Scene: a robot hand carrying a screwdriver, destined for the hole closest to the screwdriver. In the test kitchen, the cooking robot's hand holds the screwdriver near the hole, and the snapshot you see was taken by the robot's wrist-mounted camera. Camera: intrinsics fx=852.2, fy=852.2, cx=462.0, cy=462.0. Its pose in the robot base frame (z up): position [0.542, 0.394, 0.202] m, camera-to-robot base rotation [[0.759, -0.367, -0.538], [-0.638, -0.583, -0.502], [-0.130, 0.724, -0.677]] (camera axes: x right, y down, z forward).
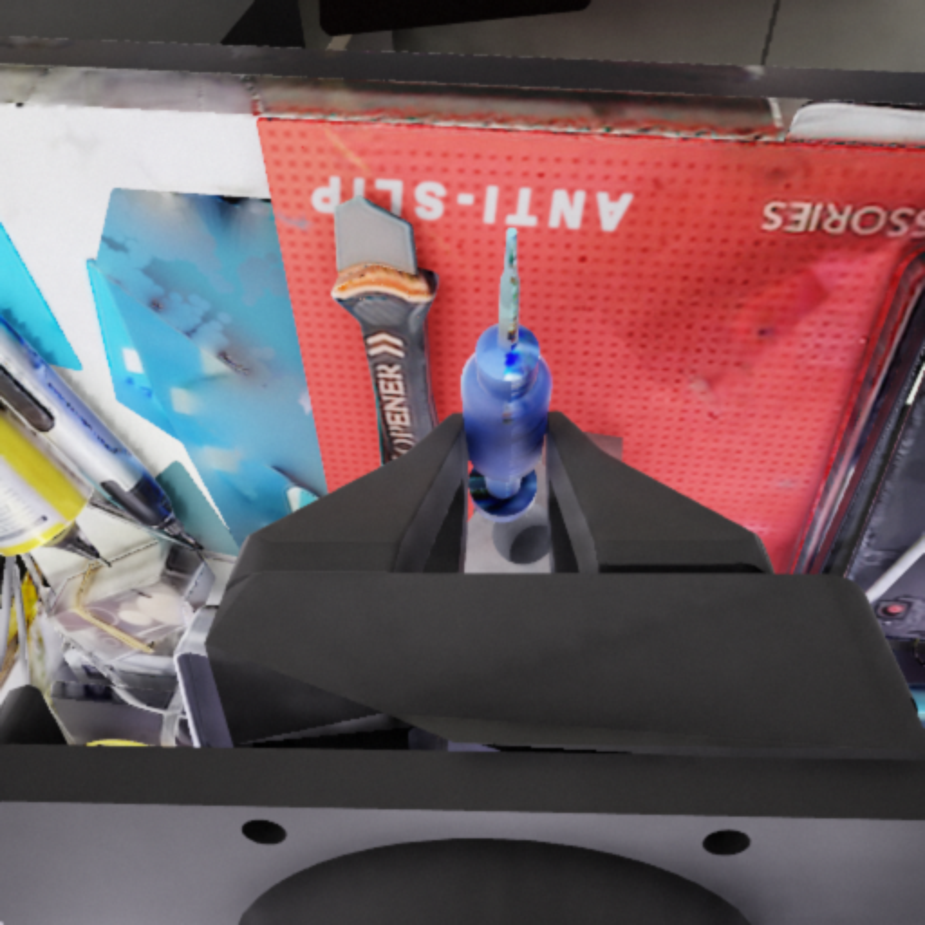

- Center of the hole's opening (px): (523, 532)
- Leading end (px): (502, 491)
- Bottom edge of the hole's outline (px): (524, 564)
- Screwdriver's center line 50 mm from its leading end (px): (505, 422)
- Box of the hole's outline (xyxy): [492, 501, 556, 564]
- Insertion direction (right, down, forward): [0.26, 0.34, 0.91]
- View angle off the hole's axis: 19°
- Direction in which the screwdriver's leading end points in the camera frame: [0.04, 0.30, 0.95]
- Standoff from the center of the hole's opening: 18.5 mm
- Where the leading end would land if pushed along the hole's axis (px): (517, 512)
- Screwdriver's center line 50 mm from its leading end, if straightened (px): (448, 412)
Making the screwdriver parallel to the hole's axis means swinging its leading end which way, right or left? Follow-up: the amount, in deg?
Right, 13°
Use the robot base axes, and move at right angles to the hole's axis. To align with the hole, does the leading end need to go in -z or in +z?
+z
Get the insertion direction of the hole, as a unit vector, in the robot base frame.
[-0.42, -0.82, -0.40]
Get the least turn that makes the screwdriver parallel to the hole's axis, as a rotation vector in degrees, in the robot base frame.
[-5, -3, 12]
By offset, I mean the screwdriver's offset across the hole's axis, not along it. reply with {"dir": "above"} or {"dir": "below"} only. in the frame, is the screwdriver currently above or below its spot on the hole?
{"dir": "above"}
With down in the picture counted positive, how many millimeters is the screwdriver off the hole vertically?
-5.7 mm
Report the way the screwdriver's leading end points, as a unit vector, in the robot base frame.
[-0.60, -0.68, -0.43]
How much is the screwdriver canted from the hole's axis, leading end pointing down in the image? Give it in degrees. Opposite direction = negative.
-3
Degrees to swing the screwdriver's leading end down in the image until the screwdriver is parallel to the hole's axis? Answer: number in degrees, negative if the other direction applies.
3
